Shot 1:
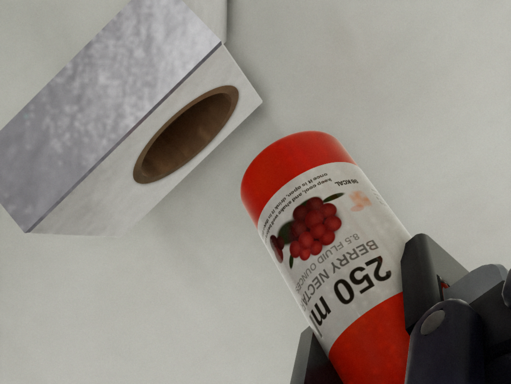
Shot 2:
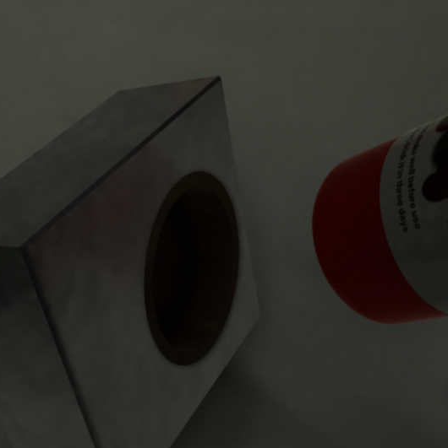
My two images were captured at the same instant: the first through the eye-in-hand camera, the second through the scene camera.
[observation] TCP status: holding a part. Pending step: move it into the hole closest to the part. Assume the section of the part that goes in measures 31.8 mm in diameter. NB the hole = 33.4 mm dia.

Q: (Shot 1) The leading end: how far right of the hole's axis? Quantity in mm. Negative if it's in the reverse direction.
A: +14.5
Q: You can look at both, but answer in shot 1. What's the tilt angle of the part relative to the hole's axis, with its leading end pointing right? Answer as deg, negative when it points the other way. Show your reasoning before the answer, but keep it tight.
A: Leading end at (287, 168)
50 mm back along its center line: (383, 315)
If it were straight, that would be at (416, 304)
The difference has a component of 33.3 px left
At about 4.05 px/mm, that's 33.3 / 4.05 = 8.2 mm
Its rear end leans asin(8.2 / 50) = 9° that way, so its leading end points right
Final answer: +9
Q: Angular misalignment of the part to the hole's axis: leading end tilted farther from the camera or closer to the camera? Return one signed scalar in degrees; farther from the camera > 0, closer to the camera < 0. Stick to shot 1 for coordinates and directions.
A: +26
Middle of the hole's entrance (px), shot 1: (187, 136)
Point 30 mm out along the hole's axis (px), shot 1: (257, 212)
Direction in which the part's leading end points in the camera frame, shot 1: [-0.41, -0.70, 0.58]
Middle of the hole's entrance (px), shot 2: (196, 270)
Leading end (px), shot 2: (363, 244)
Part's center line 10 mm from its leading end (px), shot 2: (416, 228)
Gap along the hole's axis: 26.7 mm
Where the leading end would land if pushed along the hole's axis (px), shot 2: (227, 239)
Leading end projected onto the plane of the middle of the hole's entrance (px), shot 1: (224, 102)
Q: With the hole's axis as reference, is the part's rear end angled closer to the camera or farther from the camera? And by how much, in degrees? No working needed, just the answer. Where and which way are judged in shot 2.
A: 22° closer
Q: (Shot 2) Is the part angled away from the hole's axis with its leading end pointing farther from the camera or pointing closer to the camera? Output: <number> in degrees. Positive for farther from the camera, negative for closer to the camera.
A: +22
